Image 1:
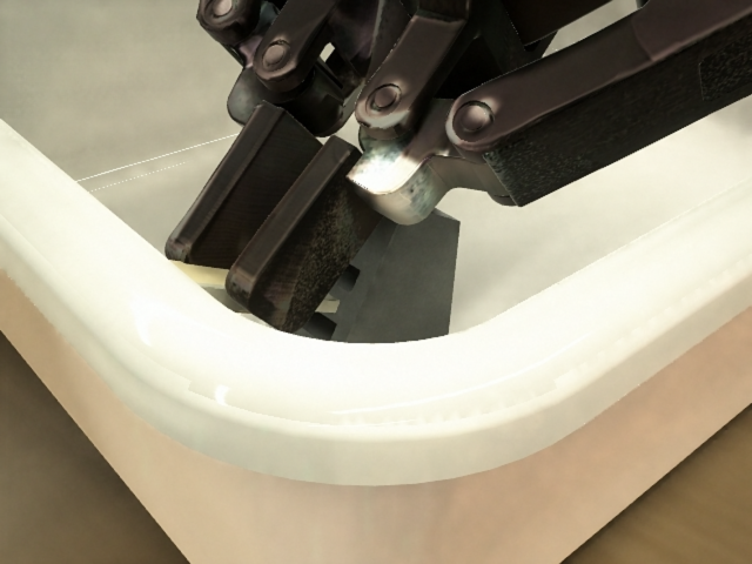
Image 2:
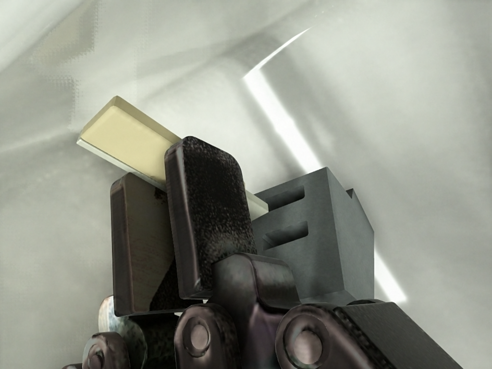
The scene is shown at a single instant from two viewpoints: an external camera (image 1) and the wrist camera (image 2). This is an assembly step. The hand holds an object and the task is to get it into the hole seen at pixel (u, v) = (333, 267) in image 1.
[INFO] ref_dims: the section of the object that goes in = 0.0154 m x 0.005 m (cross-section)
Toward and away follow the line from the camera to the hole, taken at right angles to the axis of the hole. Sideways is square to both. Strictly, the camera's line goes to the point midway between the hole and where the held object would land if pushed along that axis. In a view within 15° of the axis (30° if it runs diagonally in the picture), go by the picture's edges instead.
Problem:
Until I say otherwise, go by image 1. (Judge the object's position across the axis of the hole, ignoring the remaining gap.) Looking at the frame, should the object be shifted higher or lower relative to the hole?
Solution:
Higher
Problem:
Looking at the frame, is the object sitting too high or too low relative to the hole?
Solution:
Too low
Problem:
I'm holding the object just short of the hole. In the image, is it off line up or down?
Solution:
down
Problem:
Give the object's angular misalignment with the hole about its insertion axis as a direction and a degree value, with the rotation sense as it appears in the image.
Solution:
anticlockwise 3 deg
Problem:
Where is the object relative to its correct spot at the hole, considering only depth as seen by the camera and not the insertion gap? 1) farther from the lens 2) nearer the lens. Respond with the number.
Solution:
2
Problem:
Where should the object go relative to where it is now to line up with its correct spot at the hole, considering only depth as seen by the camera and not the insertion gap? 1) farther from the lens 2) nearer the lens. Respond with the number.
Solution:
1
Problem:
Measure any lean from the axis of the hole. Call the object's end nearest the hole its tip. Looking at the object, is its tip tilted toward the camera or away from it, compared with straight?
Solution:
away
